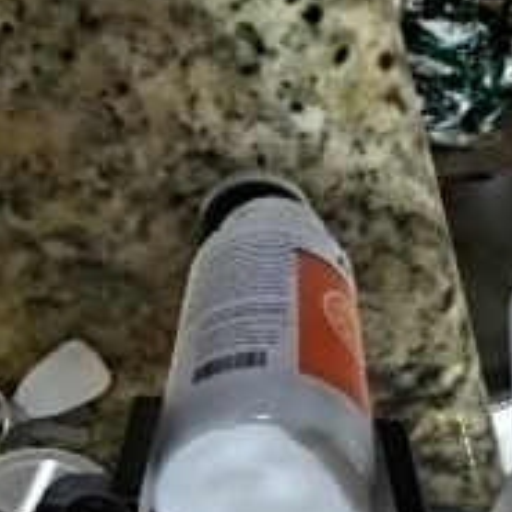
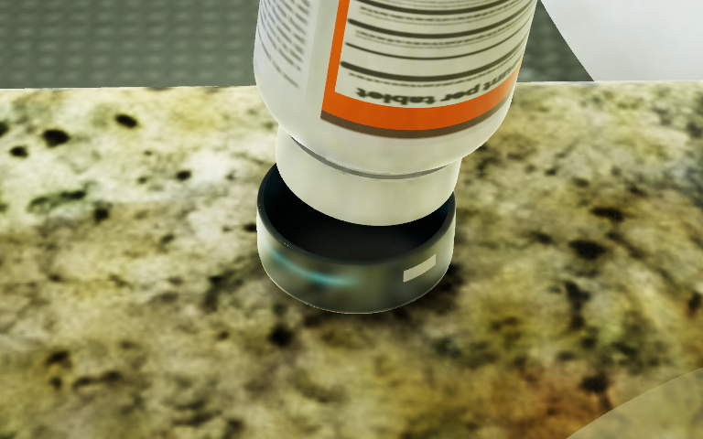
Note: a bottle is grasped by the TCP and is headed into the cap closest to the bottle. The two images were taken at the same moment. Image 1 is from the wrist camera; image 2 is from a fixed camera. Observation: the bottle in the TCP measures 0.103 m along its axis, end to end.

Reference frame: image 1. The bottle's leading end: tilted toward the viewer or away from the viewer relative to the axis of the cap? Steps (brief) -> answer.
Leading end at (273, 245)
50 mm back along its center line: (269, 342)
If it were straight, that would be at (273, 323)
The difference has a component of 19.5 px away from the viewer
At about 3.13 px/mm, that's 19.5 / 3.13 = 6.2 mm
Its rear end leans asin(6.2 / 50) = 7° that way, so its leading end points toward the viewer
=> Toward
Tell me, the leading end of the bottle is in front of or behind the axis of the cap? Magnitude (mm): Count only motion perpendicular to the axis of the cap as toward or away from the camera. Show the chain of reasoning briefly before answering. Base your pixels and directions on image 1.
Image 1: leading end at (273, 245), cap at (256, 236)
Image 2: leading end at (366, 160), cap at (356, 198)
Let g be the gap along the axis, d the offset away from image 1's camera, and s the offset to the right in image 1
s ≈ 5.7 mm
In image 1 it looks 2.5 mm out along the axis: 0.42 g + 0.91 d - 0.02 s = 2.5
In image 2 it looks 7.6 mm out along the axis: 0.76 g - 0.17 d + 0.63 s = 7.6
Solving: g = 5.4 mm, d = 0.4 mm
=> 0.4 mm behind
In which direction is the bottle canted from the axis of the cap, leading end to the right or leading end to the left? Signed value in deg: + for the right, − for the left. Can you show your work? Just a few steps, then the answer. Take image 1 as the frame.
Leading end at (273, 245)
50 mm back along its center line: (269, 342)
If it were straight, that would be at (273, 323)
The difference has a component of 3.5 px to the left
At about 3.65 px/mm, that's 3.5 / 3.65 = 1.0 mm
Its rear end leans asin(1.0 / 50) = 1° that way, so its leading end points to the right
=> 1
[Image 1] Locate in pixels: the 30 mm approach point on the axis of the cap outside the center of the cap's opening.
(254, 278)
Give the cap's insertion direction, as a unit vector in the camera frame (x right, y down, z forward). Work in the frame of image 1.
[-0.01, -0.37, 0.93]
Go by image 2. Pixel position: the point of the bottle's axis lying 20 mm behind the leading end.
(380, 85)
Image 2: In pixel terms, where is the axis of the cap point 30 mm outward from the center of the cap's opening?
(359, 78)
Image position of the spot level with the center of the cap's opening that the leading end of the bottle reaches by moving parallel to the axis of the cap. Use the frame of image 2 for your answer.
(366, 180)
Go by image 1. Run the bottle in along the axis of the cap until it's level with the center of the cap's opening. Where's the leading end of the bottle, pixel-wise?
(273, 238)
